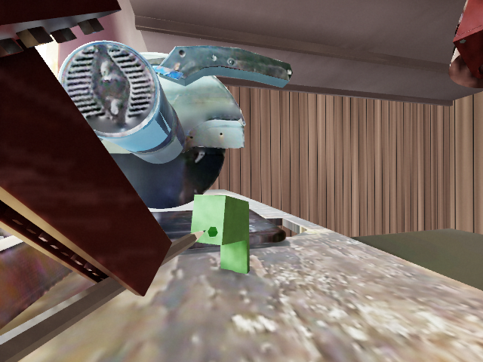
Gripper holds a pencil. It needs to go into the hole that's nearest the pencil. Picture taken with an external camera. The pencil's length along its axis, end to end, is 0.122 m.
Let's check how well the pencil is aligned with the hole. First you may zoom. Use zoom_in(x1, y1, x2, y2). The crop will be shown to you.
zoom_in(140, 190, 240, 290)
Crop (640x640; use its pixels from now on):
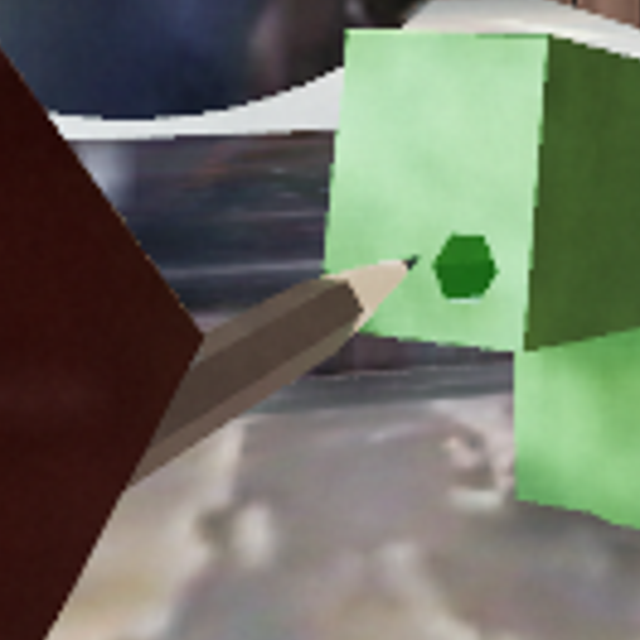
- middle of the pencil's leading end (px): (417, 257)
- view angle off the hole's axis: 29°
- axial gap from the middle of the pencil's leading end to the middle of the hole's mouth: 6.0 mm
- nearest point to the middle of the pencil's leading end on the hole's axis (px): (436, 270)
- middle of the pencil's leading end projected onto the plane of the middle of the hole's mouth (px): (446, 256)

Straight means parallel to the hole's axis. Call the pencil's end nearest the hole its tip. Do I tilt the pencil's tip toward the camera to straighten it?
Yes.

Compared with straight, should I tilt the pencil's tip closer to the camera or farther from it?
Closer to the camera.

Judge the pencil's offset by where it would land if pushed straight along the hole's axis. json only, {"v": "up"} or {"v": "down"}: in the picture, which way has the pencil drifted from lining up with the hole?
{"v": "up"}

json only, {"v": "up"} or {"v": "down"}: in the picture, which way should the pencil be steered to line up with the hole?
{"v": "down"}

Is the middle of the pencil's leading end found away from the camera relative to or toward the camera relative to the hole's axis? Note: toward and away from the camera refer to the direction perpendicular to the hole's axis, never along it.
away

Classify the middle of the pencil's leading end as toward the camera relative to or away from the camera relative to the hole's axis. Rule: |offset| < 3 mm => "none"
none

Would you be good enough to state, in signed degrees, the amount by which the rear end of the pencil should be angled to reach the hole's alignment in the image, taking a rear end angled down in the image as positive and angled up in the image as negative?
-15°

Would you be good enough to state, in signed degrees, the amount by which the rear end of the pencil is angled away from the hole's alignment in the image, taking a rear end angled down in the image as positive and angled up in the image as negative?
+15°
